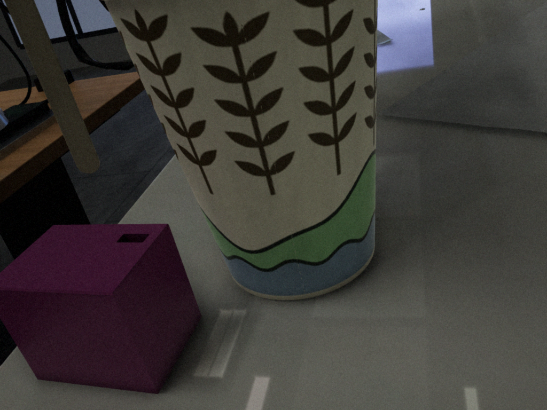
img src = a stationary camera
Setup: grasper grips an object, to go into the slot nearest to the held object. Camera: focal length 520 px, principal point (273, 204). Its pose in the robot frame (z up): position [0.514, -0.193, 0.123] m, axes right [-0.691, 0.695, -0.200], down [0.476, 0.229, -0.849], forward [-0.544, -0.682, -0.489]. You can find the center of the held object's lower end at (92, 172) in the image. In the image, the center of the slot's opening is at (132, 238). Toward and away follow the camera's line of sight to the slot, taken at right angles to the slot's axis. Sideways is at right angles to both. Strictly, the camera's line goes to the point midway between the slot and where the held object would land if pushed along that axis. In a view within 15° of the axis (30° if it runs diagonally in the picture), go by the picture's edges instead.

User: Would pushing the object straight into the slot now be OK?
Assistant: No. Twist the object 25.7° clockwise, as seen from its top. Move the object 3.7 mm to the right. Then slide it straight in.

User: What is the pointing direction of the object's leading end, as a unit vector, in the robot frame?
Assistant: [0.00, 0.00, -1.00]

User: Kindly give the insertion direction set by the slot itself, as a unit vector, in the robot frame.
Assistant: [0.00, 0.00, -1.00]

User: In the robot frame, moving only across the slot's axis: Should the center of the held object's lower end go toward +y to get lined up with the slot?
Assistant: Yes
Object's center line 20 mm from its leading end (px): (65, 108)
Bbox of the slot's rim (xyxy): [115, 233, 150, 242]
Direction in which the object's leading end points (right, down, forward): [0.20, 0.85, 0.49]
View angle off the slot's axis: 61.9°
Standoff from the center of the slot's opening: 25.5 mm
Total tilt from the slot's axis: 0.3°
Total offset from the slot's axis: 3.7 mm
